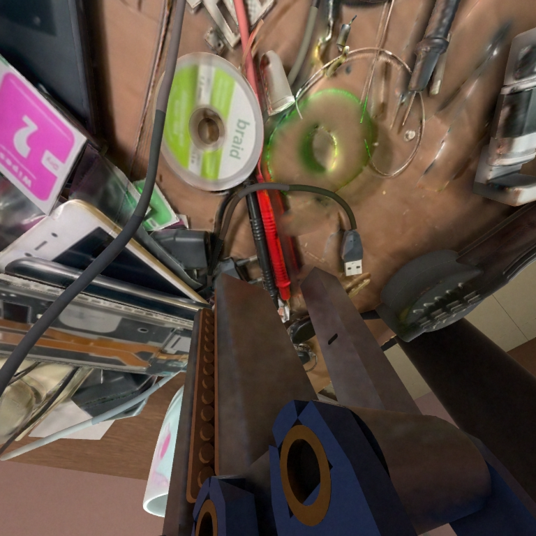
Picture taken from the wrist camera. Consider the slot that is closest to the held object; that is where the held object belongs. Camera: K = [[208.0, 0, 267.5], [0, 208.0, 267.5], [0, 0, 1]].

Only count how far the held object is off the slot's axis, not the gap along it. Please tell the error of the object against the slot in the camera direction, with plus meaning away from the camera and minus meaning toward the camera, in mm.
-2.9 mm

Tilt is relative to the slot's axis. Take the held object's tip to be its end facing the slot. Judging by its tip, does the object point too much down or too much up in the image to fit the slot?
up

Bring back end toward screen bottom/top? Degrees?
Toward screen top, 7.9°

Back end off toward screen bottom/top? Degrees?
Toward screen bottom, 7.9°

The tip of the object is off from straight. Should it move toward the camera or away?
toward

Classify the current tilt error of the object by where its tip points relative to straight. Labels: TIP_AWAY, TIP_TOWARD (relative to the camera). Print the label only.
TIP_AWAY

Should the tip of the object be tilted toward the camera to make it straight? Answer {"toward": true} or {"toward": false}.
{"toward": true}
